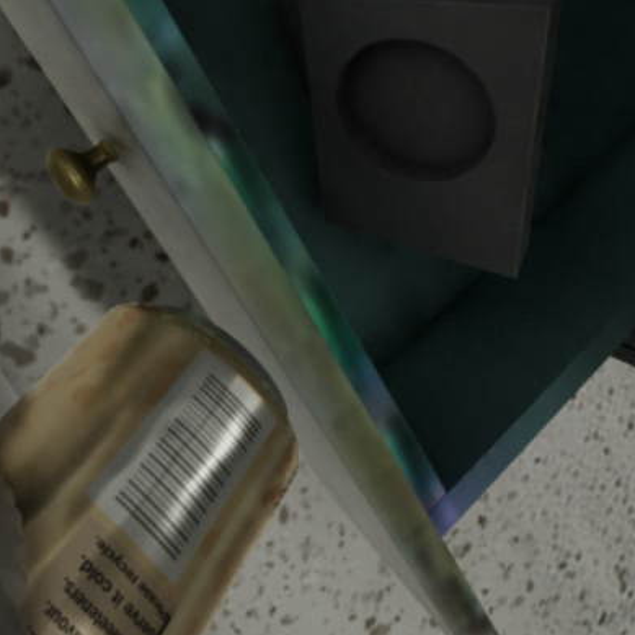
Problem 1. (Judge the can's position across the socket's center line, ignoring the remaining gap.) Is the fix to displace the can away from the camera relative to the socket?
No
